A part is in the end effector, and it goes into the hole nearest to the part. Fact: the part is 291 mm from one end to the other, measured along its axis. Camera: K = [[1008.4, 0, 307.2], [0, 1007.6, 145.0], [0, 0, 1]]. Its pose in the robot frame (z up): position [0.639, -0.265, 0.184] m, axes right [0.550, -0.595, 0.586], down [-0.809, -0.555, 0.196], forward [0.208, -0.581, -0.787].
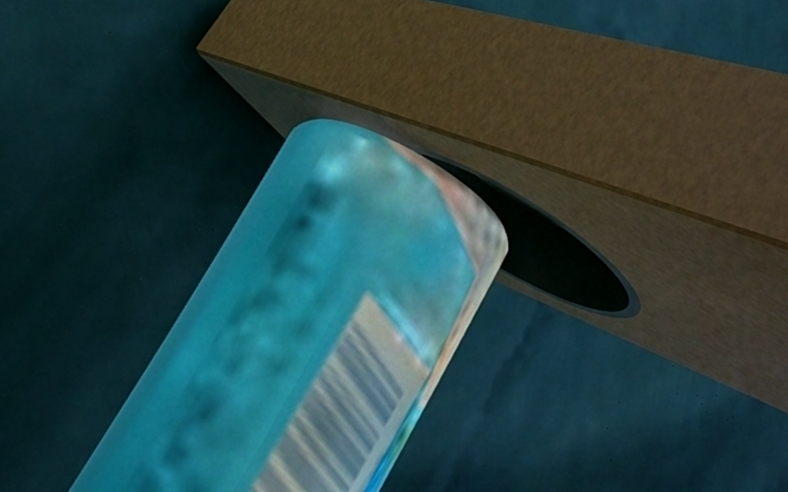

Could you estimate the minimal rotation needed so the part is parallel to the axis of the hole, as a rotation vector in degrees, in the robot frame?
[0, -3, 0]
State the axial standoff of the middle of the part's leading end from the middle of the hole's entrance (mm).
2.0 mm
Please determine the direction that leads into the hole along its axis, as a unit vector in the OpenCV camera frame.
[0.55, -0.81, 0.21]
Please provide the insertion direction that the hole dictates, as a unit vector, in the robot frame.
[1.00, 0.00, 0.00]
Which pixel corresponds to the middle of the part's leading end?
(404, 183)
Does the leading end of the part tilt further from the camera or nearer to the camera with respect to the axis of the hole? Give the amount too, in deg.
Further, 2°
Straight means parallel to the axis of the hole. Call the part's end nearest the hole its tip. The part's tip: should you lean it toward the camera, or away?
toward
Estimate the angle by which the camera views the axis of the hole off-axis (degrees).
76°
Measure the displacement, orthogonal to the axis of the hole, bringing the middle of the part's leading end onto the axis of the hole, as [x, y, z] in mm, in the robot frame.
[0.0, -14.5, 13.2]
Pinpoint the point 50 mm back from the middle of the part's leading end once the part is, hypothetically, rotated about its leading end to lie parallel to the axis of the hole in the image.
(252, 418)
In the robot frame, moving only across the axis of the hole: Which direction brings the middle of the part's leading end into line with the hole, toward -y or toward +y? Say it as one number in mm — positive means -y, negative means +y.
14.5
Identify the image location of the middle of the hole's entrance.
(500, 233)
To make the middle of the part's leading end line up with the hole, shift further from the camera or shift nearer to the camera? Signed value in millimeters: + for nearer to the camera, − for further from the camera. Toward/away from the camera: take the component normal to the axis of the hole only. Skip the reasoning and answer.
-1.1
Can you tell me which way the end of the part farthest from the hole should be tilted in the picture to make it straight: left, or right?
Left
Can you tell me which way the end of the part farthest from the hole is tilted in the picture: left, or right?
Right
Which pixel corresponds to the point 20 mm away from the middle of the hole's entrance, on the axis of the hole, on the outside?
(443, 325)
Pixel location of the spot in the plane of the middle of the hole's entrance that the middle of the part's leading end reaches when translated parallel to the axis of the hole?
(410, 174)
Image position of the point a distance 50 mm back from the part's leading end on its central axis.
(263, 425)
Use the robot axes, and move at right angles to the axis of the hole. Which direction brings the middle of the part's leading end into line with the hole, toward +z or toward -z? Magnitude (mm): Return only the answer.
+z, 13.2 mm
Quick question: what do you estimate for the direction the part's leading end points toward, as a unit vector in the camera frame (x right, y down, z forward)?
[0.51, -0.82, 0.25]
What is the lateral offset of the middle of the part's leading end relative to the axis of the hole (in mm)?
19.6 mm
